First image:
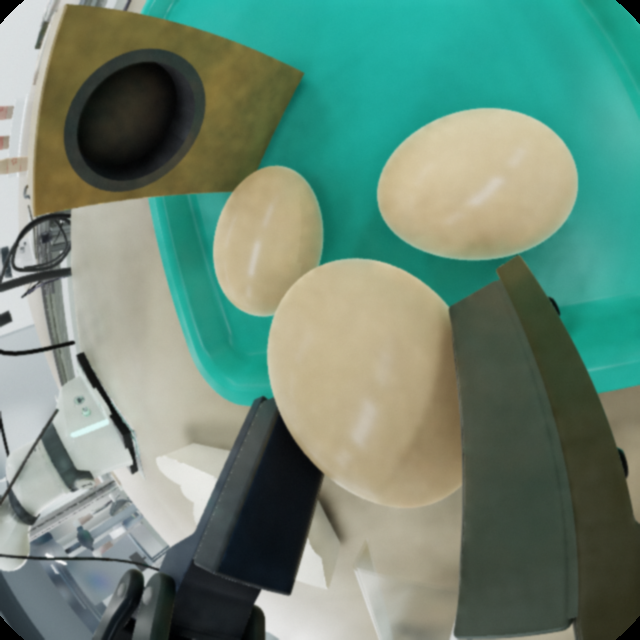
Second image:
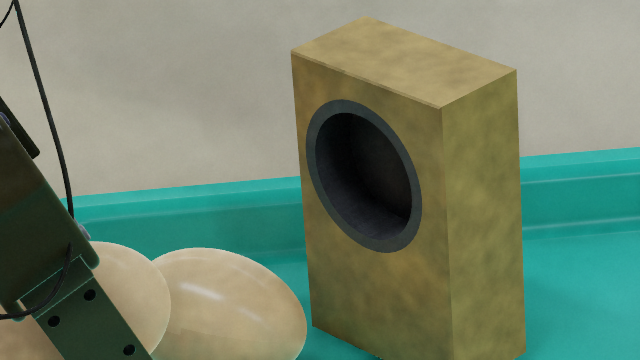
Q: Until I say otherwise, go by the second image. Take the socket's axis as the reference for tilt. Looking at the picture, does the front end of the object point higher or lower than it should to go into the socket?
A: lower
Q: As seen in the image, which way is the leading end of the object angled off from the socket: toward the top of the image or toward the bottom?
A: bottom
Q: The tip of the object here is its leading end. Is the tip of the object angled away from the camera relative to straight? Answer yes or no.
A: no
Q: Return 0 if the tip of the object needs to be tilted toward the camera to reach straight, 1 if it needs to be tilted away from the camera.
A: 1
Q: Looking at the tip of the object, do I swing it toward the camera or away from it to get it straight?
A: Away
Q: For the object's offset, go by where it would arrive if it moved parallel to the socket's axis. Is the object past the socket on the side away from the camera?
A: Yes
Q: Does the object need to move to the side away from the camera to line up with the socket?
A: No
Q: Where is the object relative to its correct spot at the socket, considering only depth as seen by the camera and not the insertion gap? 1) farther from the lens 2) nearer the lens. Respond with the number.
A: 1
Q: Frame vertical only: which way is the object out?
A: Toward the bottom
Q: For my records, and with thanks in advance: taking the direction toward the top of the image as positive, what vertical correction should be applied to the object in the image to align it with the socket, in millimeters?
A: +2.6 mm
